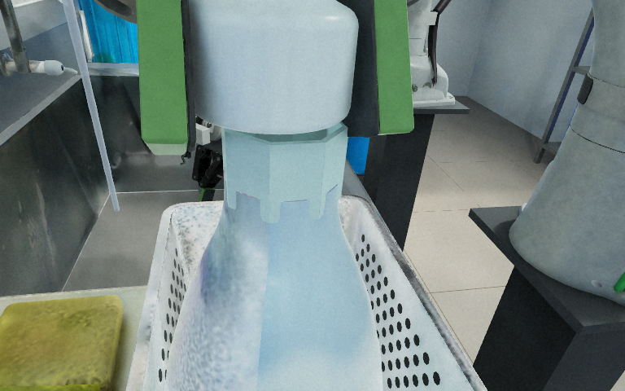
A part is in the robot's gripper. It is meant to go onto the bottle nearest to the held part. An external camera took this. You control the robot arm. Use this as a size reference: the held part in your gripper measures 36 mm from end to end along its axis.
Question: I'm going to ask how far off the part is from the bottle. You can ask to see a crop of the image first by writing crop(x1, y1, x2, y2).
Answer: crop(130, 0, 440, 310)
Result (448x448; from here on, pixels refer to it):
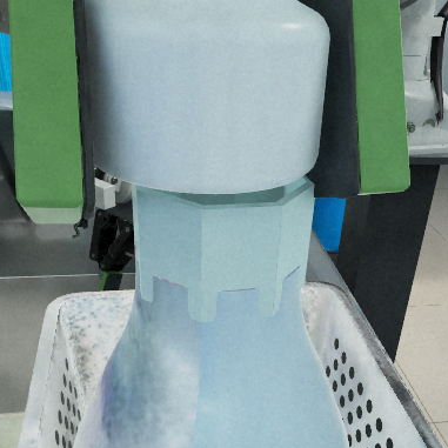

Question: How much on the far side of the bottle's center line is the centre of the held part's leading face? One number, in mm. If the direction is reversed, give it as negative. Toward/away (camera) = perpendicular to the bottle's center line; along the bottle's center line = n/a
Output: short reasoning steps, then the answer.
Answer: Leading end at (202, 155), bottle at (222, 172)
Gap along the axis ≈ 2.7 mm
Pushed straight on, it lands at (202, 172)
Its miss has a component of 1.3 px closer to the camera
Scale that way ≈ 2.21 px/mm
Offset = 1.3 / 2.21 = 0.6 mm
Final answer: -0.6

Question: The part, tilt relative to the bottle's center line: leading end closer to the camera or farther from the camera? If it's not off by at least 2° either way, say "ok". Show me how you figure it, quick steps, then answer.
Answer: If it were straight, the part would be seen about 72° from end-on
It's seen about 72° from end-on
Its back end leans 72 - 72 = 0°
Final answer: ok

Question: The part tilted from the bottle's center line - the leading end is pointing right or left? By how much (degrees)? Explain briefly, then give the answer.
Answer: Leading end at (202, 155)
20 mm back along its center line: (205, 10)
If it were straight, that would be at (204, 10)
The difference has a component of 1.4 px right
At about 7.49 px/mm, that's 1.4 / 7.49 = 0.2 mm
Its back end leans asin(0.2 / 20) = 1° that way, so its leading end points left
Final answer: left, 1°

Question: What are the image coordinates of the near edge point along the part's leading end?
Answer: (199, 199)

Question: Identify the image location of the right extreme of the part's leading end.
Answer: (314, 161)
